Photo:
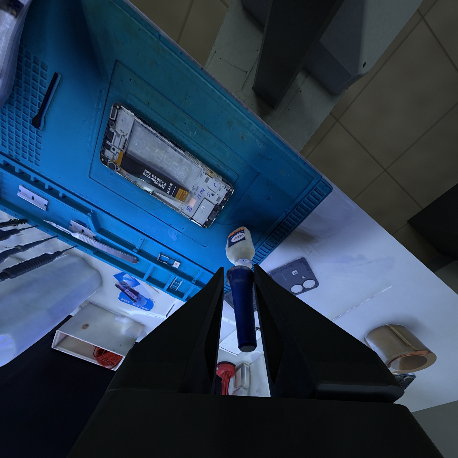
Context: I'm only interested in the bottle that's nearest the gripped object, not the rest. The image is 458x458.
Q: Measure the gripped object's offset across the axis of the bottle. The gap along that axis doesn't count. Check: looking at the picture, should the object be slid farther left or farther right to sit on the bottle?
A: Farther right
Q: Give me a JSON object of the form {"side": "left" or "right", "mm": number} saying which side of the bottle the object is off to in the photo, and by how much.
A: {"side": "left", "mm": 3.9}
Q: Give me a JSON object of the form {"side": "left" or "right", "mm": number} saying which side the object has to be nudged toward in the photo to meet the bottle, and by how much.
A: {"side": "right", "mm": 3.9}
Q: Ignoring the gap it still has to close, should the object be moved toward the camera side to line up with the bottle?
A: No
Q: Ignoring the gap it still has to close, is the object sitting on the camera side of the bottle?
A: Yes
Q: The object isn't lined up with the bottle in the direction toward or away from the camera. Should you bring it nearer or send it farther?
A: Farther
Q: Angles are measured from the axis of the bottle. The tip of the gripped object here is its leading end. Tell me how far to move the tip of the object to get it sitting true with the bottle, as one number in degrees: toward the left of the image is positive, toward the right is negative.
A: -3°
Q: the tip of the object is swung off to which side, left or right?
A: left
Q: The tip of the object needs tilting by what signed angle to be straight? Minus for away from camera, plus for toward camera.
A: -6°
